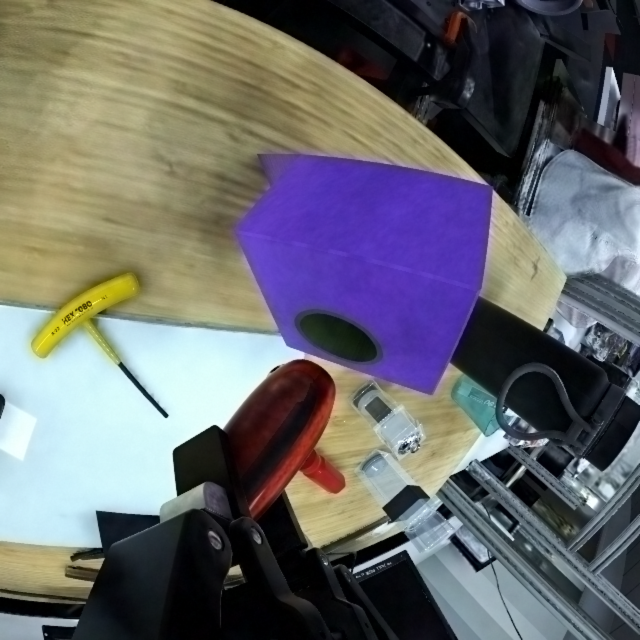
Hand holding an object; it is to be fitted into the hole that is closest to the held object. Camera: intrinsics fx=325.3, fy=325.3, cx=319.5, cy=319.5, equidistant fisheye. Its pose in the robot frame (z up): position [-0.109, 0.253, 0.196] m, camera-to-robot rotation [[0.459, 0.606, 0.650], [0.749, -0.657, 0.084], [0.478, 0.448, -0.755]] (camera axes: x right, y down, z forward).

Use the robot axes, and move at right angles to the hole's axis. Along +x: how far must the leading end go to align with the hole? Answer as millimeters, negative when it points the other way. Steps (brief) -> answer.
Move right ≈ 1.9 mm, along [0.63, 0.39, 0.67]
Move to the far side ≈ -6.2 mm, along [0.78, -0.31, -0.55]
x: 1.9 × 0.63 + -6.2 × 0.78 = -3.6 mm
Final answer: -3.6

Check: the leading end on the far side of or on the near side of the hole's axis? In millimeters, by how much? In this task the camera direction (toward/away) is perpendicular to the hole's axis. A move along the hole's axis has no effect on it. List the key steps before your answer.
Leading end at (317, 370), hole at (337, 339)
Gap along the axis ≈ 14.5 mm
Pushed straight in, it lands at (331, 342)
Its miss has a component of 5.8 px to the far side
Scale that way ≈ 0.95 px/mm
Offset = 5.8 / 0.95 = 6.1 mm
Final answer: Far side, 6.1 mm

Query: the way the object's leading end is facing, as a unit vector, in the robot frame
[0.17, 0.88, -0.44]

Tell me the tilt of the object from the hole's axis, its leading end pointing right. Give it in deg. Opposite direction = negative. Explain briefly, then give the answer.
Leading end at (317, 370)
50 mm back along its center line: (247, 466)
If it were straight, that would be at (264, 476)
The difference has a component of 19.3 px left
At about 2.6 px/mm, that's 19.3 / 2.6 = 7.4 mm
Its back end leans asin(7.4 / 50) = 9° that way, so its leading end points right
Final answer: 9

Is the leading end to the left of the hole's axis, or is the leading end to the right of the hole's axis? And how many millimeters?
Left, 1.9 mm

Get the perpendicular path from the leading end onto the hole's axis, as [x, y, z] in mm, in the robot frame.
[-3.6, 2.7, 4.7]

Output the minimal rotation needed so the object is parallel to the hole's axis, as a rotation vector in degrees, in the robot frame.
[-3, 5, 9]

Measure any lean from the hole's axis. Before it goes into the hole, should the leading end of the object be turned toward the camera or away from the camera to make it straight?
toward

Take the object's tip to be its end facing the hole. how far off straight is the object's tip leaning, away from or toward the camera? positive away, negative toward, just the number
+6°
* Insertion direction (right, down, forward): [0.41, -0.79, 0.45]
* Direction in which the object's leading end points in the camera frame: [0.53, -0.67, 0.52]
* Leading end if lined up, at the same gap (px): (324, 368)
